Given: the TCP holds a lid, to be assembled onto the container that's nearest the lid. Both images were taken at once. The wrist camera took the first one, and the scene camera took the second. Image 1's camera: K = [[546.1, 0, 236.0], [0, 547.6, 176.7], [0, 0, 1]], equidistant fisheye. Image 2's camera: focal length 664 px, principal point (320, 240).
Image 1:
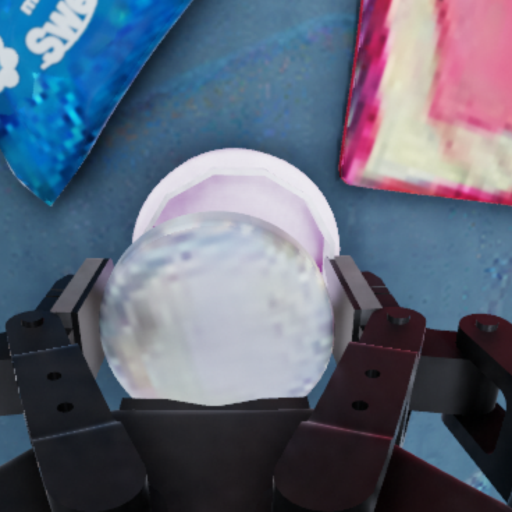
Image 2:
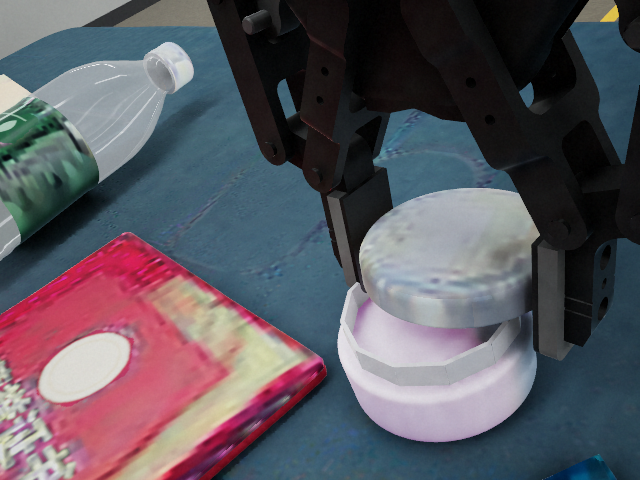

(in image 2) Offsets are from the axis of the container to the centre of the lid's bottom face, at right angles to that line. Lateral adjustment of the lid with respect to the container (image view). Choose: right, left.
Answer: Left
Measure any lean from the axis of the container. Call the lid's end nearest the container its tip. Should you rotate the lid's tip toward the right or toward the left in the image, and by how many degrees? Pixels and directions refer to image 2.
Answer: Toward the right, 5°
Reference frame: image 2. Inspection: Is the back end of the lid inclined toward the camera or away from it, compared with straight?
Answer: The back end is inclined 4° away from the camera.
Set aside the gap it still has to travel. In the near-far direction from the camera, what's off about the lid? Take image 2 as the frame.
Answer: It's too far from the camera.
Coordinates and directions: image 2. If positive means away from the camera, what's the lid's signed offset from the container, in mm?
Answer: +6 mm
